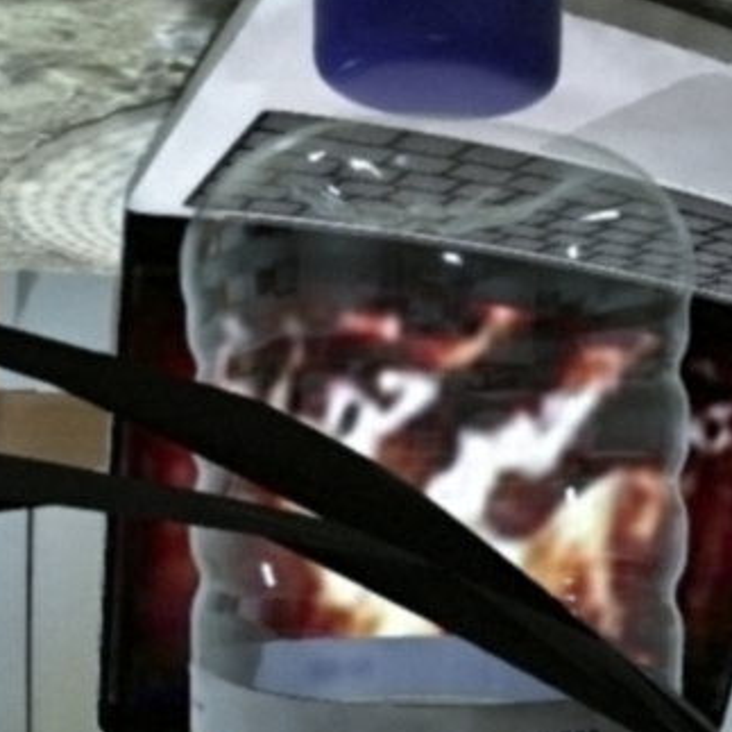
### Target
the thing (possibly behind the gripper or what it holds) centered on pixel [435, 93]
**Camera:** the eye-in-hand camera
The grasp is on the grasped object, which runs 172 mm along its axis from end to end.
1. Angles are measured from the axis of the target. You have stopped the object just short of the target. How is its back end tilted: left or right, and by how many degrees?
Right, 3.4°
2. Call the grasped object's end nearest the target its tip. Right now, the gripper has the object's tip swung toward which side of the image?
Left
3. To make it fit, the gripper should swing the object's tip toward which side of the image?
Right
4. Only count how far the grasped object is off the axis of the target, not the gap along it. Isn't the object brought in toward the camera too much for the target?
No
